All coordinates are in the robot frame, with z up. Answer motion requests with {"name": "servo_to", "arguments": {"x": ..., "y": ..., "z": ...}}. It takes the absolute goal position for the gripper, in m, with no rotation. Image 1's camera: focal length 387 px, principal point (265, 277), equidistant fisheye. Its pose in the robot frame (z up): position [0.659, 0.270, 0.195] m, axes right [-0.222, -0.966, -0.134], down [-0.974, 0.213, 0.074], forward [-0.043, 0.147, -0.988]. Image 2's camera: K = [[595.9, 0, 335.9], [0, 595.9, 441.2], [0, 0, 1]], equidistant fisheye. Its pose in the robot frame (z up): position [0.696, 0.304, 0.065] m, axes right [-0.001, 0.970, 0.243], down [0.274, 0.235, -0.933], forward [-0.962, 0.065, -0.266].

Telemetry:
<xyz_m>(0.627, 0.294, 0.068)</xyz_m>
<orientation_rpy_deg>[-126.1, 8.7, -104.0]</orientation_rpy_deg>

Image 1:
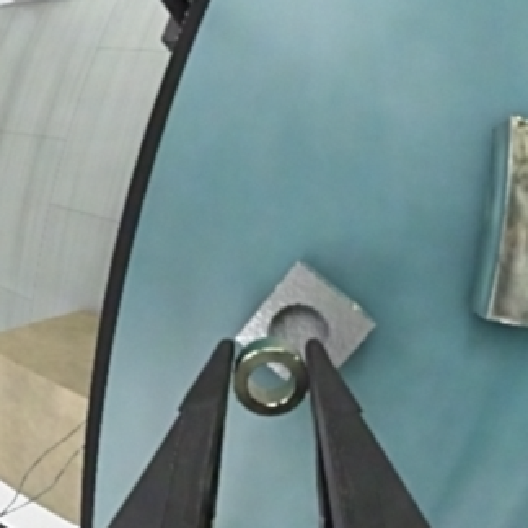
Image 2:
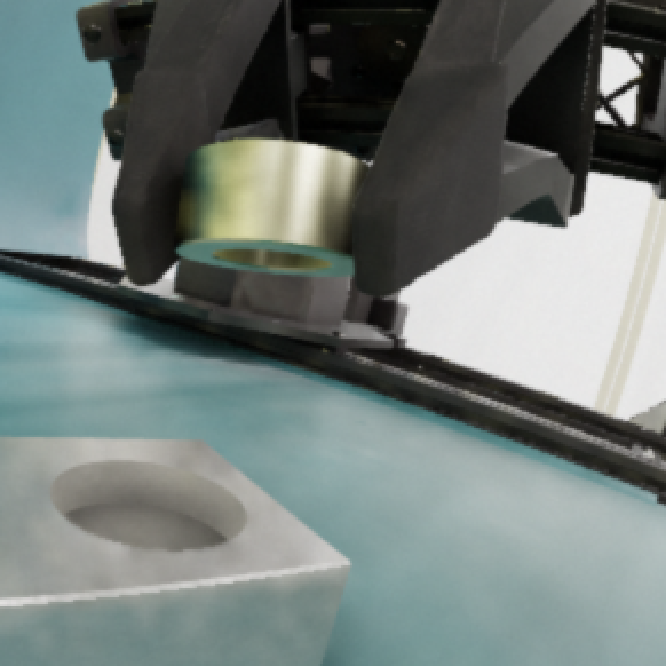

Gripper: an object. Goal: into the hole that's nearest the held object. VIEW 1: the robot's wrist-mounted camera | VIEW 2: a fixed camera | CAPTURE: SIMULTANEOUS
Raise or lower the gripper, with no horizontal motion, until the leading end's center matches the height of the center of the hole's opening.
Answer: {"name": "servo_to", "arguments": {"x": 0.627, "y": 0.294, "z": 0.034}}
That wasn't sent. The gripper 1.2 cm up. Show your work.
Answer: Now at (0.627, 0.294, 0.068)
Move by (0.000, 0.000, 0.012)
x: 0.627 + 0.000 = 0.627
y: 0.294 + 0.000 = 0.294
z: 0.068 + 0.012 = 0.080
Answer: {"name": "servo_to", "arguments": {"x": 0.627, "y": 0.294, "z": 0.080}}
